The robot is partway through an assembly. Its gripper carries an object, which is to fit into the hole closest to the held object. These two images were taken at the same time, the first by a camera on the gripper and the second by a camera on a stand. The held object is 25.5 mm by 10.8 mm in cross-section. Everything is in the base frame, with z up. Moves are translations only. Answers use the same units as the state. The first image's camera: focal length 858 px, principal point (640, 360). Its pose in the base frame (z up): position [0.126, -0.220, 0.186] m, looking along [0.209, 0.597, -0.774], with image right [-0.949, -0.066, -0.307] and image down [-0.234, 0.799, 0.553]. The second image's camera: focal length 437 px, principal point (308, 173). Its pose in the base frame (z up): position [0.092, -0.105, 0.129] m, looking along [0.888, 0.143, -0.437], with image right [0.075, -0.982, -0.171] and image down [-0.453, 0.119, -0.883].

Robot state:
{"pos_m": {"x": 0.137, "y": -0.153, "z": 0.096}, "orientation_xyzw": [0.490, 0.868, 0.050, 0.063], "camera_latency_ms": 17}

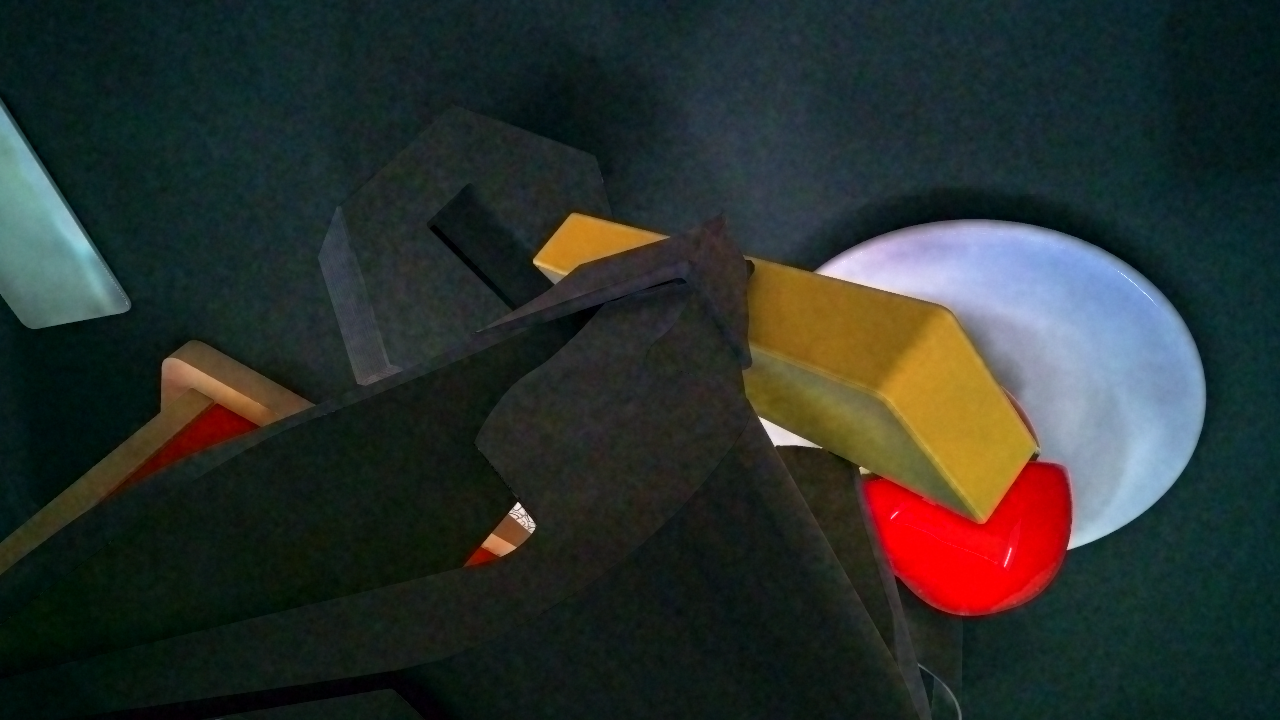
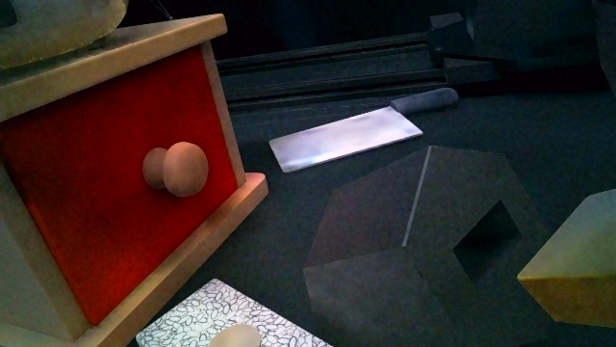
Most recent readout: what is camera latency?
17 ms
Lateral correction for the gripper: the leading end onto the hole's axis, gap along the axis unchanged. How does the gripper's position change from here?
{"x": 0.010, "y": -0.009, "z": 0.000}
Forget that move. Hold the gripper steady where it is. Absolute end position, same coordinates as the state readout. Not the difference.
{"x": 0.137, "y": -0.153, "z": 0.096}
